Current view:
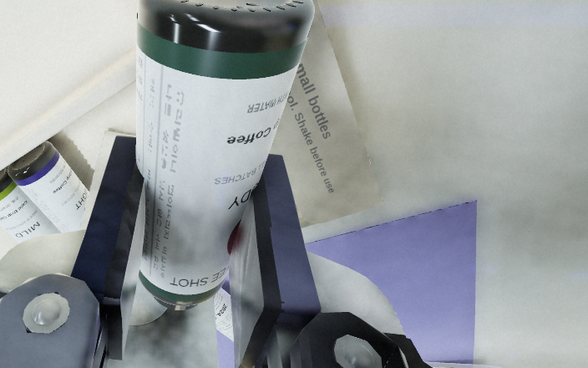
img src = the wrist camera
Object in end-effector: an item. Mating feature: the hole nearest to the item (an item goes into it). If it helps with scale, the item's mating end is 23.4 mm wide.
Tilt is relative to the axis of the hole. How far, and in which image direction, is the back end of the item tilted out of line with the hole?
7° to the left
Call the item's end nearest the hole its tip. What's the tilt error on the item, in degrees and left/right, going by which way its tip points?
7° right
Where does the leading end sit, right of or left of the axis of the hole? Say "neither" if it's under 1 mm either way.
right
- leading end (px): x=177, y=284
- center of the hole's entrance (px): x=132, y=286
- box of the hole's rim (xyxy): [90, 253, 172, 325]
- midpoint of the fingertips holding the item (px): x=192, y=180
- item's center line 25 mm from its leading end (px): x=188, y=222
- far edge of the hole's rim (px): x=143, y=255
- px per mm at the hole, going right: 3.4
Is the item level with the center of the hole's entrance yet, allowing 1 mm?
no
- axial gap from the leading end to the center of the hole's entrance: 7 mm
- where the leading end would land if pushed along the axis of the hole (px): x=172, y=297
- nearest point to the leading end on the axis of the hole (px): x=135, y=273
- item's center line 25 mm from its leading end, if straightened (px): x=201, y=224
